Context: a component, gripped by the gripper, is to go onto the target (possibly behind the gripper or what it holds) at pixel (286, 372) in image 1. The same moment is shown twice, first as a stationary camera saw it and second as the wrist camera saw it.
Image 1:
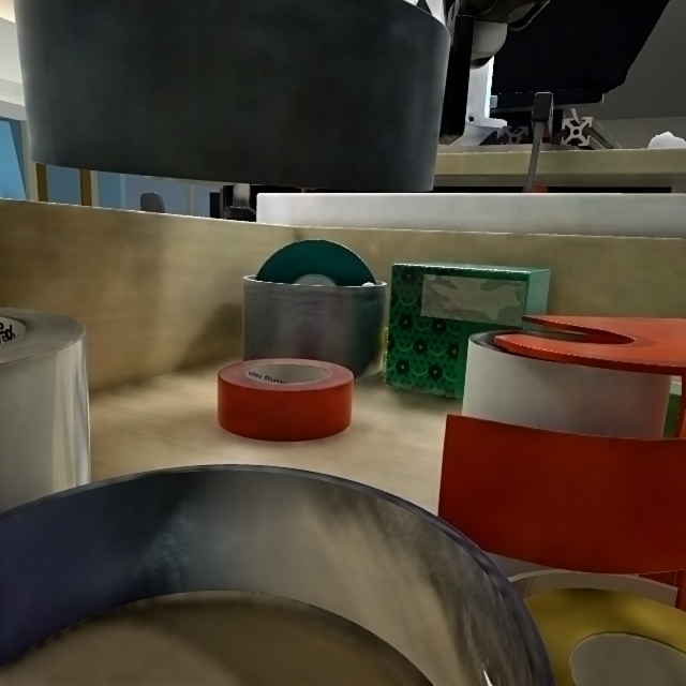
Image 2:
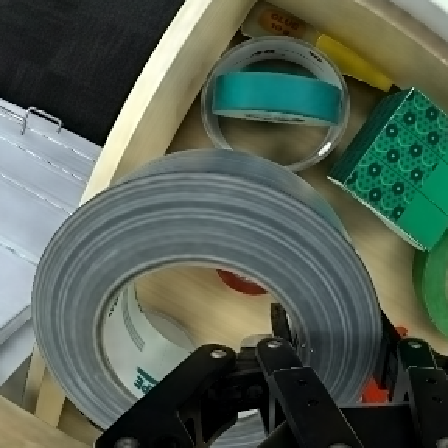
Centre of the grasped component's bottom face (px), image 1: (245, 174)
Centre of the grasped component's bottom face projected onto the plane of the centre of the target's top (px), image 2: (228, 251)
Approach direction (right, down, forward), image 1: [-0.04, 0.98, 0.20]
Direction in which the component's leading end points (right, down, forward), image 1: [-0.08, 0.94, 0.32]
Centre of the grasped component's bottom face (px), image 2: (211, 293)
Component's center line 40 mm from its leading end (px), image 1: (247, 55)
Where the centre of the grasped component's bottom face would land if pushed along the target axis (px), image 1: (244, 367)
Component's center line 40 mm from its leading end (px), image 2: (201, 344)
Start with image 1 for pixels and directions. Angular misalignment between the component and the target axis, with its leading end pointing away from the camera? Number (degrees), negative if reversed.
8
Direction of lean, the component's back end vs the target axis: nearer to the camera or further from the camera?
Nearer
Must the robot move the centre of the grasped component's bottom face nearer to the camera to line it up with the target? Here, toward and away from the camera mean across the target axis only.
Yes
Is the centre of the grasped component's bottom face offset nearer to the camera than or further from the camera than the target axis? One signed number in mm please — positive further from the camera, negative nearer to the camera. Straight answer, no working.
6
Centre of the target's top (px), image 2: (254, 258)
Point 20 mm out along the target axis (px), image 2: (252, 268)
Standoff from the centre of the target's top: 75 mm
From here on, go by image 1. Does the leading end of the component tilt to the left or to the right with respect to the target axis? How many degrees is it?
Left, 1°
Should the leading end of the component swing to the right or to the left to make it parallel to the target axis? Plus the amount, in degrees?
Right, 1°
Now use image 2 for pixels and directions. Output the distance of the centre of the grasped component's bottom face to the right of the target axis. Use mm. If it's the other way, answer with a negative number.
-18
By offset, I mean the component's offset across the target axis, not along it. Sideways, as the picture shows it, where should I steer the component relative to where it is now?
Further right
